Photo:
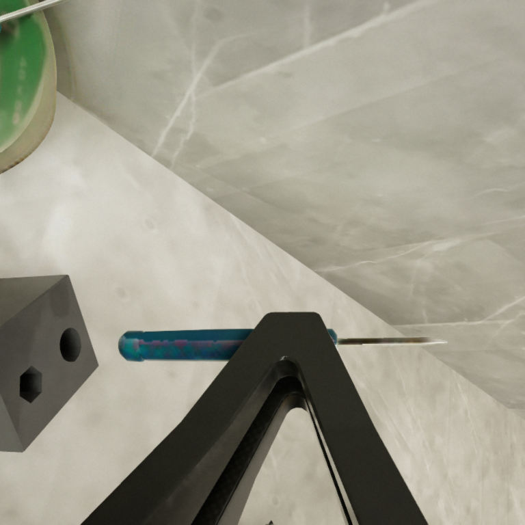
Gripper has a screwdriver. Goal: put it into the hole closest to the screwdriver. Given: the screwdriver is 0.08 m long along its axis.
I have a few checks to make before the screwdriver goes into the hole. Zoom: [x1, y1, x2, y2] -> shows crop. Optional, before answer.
[20, 250, 240, 470]
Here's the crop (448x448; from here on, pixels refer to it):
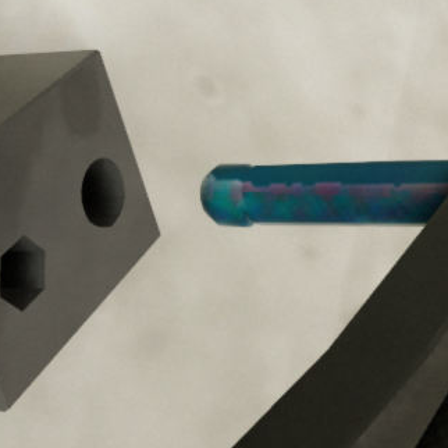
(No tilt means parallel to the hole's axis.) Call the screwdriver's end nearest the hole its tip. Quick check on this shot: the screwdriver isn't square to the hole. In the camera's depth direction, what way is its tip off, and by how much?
Toward the camera, 5.3°
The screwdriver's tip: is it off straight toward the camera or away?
Toward, by 5.3°.
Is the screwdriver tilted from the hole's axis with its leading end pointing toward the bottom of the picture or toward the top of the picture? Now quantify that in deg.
up, 0.1 degrees
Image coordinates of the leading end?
x=206, y=194
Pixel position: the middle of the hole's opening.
x=103, y=193
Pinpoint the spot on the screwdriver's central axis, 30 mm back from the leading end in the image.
x=436, y=191
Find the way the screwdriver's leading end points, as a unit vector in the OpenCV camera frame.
[-0.98, 0.04, 0.20]
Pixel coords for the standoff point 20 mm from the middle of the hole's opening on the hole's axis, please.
x=240, y=191
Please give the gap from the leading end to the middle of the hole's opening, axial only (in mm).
15.3 mm
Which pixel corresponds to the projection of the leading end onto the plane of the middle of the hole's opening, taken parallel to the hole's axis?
x=102, y=196
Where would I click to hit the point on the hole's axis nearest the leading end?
x=207, y=191
